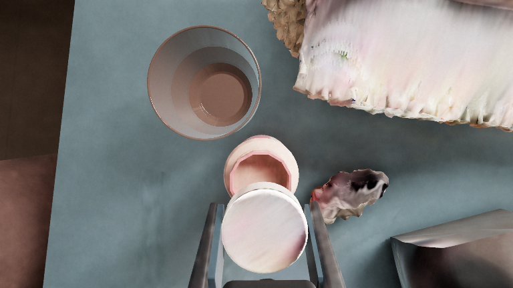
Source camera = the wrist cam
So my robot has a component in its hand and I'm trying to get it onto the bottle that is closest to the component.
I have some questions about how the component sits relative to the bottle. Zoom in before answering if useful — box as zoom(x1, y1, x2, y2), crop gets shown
zoom(180, 58, 410, 288)
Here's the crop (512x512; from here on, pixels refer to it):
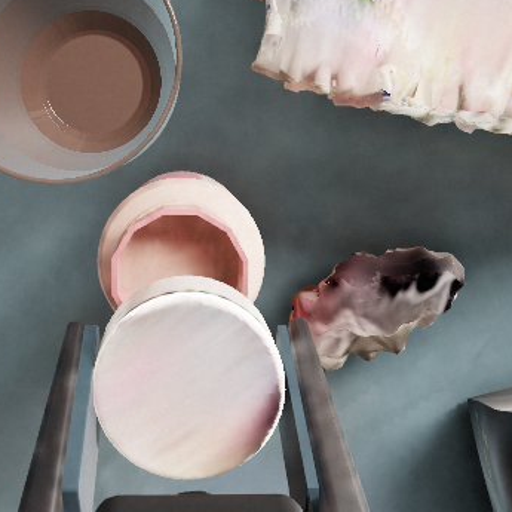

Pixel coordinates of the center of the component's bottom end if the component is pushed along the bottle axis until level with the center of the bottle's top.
[187, 345]

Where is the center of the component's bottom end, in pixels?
[187, 358]

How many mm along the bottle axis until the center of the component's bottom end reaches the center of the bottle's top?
Unclear when looking along the axis: probably 0 to 16 mm. A look from the side would help.

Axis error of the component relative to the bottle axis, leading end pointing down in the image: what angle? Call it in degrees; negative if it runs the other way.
-4

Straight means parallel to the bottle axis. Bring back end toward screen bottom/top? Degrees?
Toward screen top, 4°

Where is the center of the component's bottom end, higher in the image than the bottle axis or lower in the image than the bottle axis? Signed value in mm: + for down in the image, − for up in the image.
17.4

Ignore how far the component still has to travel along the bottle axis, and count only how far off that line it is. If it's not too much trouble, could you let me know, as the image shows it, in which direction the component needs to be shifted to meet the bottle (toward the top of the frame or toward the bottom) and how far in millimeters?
Toward the top of the frame, 17.4 mm

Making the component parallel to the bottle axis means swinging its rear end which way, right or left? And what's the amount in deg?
1 deg left

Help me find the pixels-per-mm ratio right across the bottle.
4.0

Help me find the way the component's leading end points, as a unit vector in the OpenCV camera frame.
[0.00, -0.13, 0.99]

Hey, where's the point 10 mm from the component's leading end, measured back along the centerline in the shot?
[187, 374]
